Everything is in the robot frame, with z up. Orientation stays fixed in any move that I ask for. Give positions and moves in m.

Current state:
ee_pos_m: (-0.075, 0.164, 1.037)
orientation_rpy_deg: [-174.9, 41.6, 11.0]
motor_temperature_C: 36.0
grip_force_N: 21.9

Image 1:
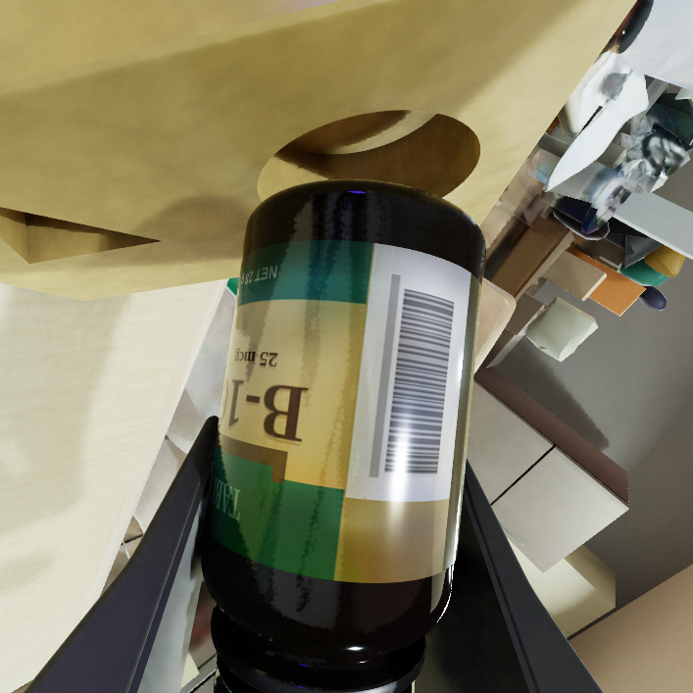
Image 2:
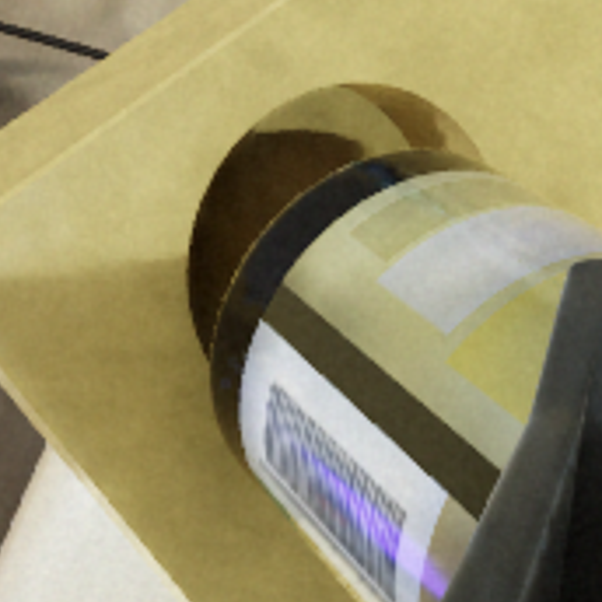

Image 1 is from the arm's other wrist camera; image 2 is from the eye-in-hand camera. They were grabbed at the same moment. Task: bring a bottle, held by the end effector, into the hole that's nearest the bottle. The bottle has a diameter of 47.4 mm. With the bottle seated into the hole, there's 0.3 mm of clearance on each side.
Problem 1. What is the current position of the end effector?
(-0.075, 0.164, 1.037)

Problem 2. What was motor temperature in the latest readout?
36.0 C
